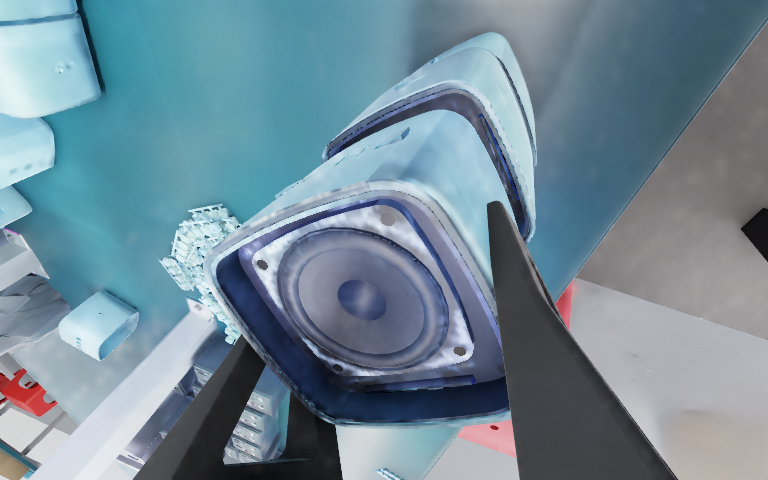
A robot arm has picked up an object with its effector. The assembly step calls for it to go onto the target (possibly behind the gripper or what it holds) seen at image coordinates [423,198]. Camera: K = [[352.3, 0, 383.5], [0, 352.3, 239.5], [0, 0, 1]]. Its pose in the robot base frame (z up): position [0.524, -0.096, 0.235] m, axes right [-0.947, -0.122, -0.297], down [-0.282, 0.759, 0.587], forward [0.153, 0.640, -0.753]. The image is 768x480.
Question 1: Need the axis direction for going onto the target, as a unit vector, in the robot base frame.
[0.00, 0.00, -1.00]
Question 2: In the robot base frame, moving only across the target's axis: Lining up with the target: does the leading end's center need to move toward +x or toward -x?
-x
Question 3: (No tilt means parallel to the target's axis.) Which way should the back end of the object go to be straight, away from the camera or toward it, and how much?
Away from the camera, 5.8 degrees.
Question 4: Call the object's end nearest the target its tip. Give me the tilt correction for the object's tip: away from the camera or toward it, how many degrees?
Toward the camera, 5.8°
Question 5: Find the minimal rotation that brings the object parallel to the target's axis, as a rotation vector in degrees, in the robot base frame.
[-6, 0, 0]
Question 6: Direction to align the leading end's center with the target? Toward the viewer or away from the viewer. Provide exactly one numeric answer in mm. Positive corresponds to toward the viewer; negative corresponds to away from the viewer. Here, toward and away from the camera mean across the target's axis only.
8.2
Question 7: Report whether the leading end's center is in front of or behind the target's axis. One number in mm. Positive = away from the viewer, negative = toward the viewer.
8.2
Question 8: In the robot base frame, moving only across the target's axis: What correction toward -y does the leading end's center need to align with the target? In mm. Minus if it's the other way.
8.1
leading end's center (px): (412, 220)
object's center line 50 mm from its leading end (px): (373, 301)
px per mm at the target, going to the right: 2.5
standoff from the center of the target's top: 5.6 mm
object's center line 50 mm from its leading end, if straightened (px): (372, 313)
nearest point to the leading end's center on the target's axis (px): (420, 205)
